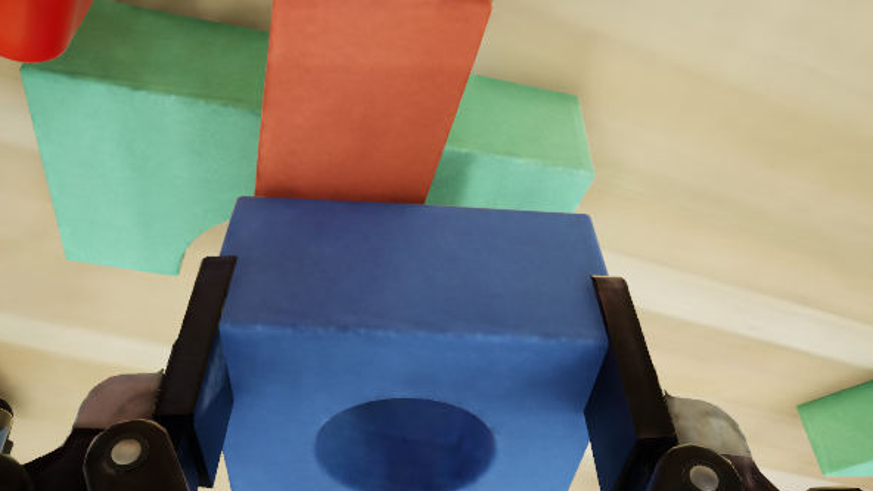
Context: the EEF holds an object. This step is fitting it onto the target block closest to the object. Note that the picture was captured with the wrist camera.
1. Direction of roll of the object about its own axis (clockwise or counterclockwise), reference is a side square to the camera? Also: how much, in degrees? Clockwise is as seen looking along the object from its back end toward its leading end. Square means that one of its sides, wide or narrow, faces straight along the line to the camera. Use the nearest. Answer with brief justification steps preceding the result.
Across its leading end, its midline runs from (251, 315) to (556, 328)
Square to the camera, that would run from (252, 321) to (557, 322)
So it's rolled about 3° clockwise
So: 3° clockwise

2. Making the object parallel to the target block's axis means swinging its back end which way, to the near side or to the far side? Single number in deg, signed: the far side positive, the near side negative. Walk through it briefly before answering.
Leading end at (405, 322)
30 mm back along its center line: (404, 424)
If it were straight, that would be at (402, 433)
The difference has a component of 7.7 px to the near side
At about 2.19 px/mm, that's 7.7 / 2.19 = 3.5 mm
Its back end leans asin(3.5 / 30) = 7° that way, so its leading end points to the far side
So: 7

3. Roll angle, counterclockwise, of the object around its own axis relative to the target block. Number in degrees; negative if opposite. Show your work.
Across its leading end, its midline runs from (251, 315) to (556, 328)
Matched to the target block, that would run from (250, 300) to (550, 342)
So it's rolled about 8° counterclockwise
So: 8

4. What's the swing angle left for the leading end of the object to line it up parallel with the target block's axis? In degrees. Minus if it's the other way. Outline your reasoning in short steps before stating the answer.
Leading end at (405, 322)
30 mm back along its center line: (404, 424)
If it were straight, that would be at (402, 433)
The difference has a component of 1.1 px right
At about 4.59 px/mm, that's 1.1 / 4.59 = 0.2 mm
Its back end leans asin(0.2 / 30) = 0° that way
So: 0
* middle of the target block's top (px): (321, 300)
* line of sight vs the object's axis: 47°
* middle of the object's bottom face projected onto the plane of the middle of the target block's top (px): (405, 302)
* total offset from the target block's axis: 21.3 mm
